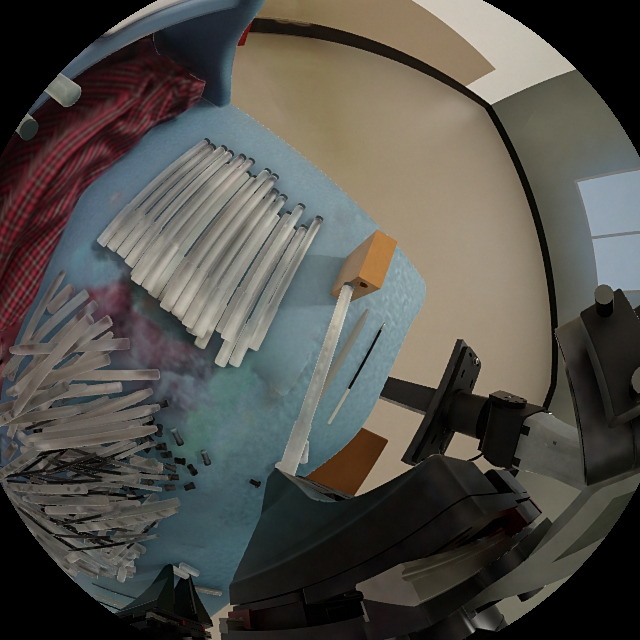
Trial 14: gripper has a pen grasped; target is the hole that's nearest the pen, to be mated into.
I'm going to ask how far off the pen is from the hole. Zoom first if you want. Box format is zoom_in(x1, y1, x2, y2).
zoom_in(320, 240, 420, 340)
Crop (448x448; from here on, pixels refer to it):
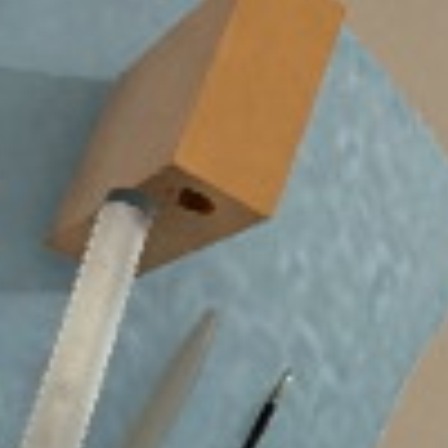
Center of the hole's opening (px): [191, 200]
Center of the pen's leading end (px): [130, 199]
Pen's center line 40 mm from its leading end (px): [63, 408]
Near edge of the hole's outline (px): [195, 190]
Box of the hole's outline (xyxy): [166, 186, 215, 213]
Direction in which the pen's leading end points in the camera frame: [0.30, -0.85, 0.42]
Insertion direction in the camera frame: [0.40, -0.90, 0.20]
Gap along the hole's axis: 6.8 mm
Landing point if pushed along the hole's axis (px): [144, 165]
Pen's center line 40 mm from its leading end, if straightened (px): [37, 416]
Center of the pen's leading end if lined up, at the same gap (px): [177, 233]

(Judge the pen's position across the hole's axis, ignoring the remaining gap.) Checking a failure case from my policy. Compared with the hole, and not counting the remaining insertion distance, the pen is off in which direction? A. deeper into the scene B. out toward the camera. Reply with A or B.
B

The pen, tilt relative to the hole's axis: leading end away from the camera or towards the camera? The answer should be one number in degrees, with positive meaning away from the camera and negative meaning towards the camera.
13

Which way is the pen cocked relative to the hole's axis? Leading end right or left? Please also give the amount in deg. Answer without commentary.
Left, 5 deg

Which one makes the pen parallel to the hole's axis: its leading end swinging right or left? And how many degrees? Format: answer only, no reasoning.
Right, 5 deg
